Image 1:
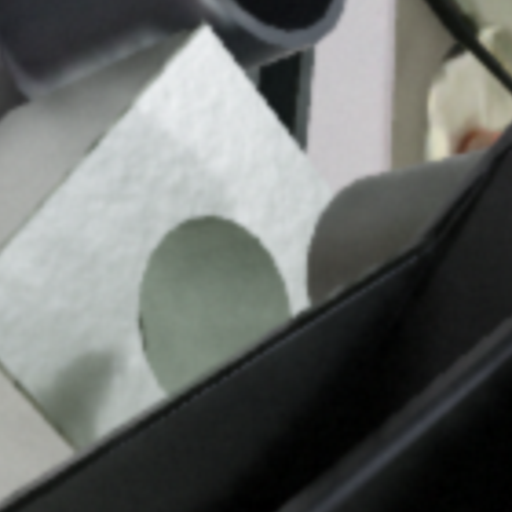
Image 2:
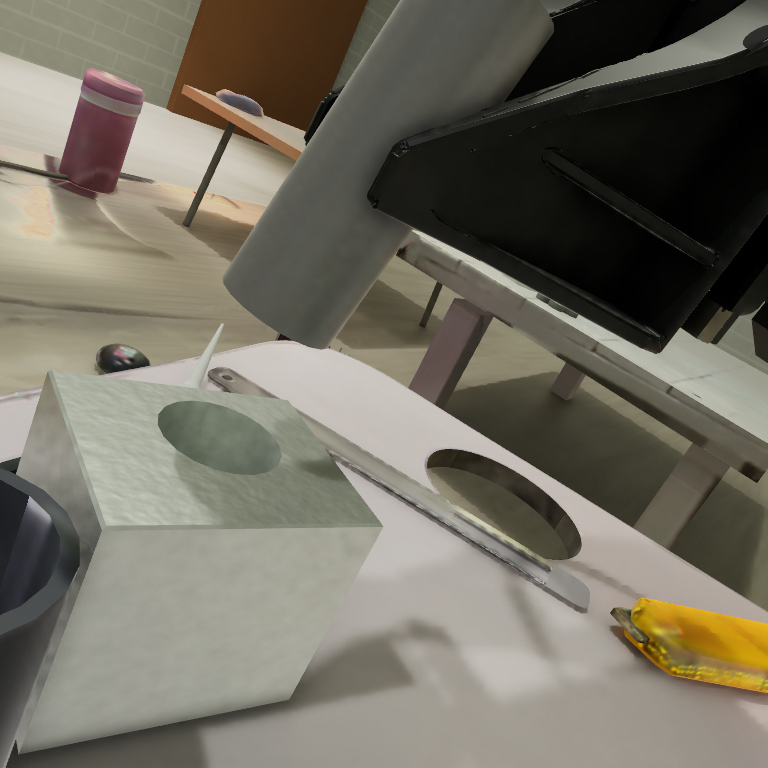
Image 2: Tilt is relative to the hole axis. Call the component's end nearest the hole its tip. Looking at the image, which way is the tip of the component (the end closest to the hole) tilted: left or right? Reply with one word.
left
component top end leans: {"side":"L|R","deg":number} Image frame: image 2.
{"side":"R","deg":10.7}
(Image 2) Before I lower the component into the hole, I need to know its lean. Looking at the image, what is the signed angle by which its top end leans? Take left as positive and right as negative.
-10.7°
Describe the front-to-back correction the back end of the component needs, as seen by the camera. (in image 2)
Leaning toward the camera
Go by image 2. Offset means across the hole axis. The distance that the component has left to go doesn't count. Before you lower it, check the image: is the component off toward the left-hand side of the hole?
No
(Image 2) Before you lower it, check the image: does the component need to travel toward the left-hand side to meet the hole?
Yes
